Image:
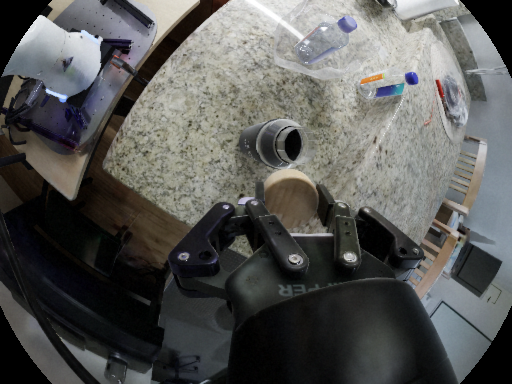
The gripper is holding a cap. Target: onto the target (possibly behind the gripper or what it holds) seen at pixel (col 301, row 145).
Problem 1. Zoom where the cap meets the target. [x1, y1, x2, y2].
[180, 90, 380, 290]
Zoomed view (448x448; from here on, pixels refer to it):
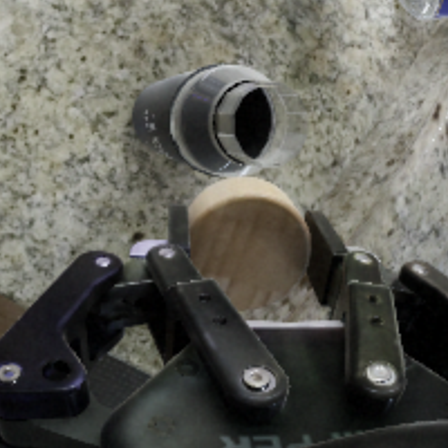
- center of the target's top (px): x=271, y=124
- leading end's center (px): x=240, y=232
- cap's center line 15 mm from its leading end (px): x=245, y=248
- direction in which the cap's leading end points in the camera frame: [0.01, -0.39, 0.92]
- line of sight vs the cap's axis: 24.7°
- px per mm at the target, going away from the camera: 1.9
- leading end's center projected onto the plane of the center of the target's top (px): x=217, y=216
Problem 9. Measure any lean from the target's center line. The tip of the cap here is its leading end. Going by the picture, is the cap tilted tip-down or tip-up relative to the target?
tip-up
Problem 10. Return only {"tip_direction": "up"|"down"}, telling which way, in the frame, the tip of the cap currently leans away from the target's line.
{"tip_direction": "up"}
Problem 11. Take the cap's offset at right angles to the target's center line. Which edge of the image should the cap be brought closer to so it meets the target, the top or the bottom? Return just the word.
top
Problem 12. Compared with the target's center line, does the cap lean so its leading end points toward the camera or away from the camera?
away
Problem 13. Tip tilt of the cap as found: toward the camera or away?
As found, the tip is tilted 10.8° away from the camera.
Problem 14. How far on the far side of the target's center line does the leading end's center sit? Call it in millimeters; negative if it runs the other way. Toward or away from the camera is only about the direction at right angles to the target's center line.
-10.6
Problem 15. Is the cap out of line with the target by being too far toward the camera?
Yes
